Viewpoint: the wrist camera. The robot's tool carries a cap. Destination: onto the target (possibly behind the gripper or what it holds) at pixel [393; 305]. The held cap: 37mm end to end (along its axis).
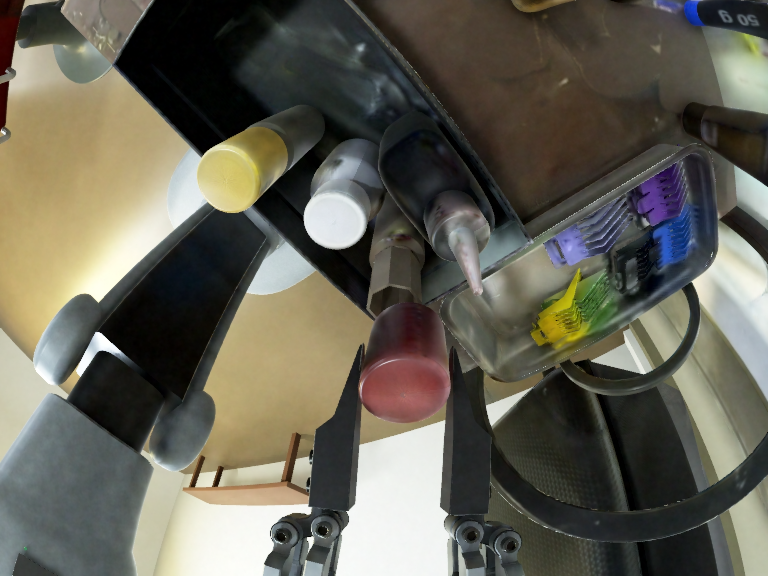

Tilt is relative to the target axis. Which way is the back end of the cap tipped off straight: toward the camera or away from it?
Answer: The back end is tipped toward the camera.

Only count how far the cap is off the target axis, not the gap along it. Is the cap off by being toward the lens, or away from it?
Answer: Toward the lens, 2.0 mm.

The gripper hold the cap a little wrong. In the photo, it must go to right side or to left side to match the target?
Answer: Left side

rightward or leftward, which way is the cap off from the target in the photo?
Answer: rightward
